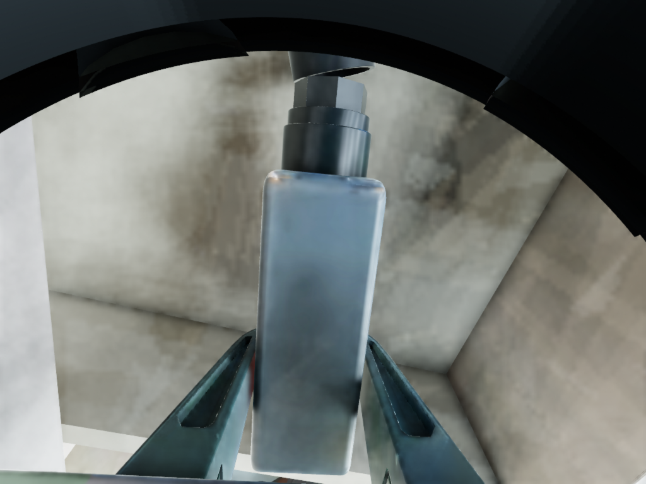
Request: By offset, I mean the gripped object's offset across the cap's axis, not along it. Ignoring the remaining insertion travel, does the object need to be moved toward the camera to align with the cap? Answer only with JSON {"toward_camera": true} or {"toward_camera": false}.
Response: {"toward_camera": false}

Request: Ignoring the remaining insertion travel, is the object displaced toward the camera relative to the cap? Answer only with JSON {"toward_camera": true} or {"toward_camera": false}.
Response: {"toward_camera": true}

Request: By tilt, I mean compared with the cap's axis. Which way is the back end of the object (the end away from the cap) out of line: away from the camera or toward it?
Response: Toward it

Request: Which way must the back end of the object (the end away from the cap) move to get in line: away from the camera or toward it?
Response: Away from the camera

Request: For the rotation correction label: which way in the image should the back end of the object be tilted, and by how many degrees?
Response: Right, 13°

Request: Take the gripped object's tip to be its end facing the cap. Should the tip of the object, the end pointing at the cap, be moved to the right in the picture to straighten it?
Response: No

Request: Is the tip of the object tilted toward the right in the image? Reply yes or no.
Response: yes

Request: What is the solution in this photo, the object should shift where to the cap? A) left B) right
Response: B

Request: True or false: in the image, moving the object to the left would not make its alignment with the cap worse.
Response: False
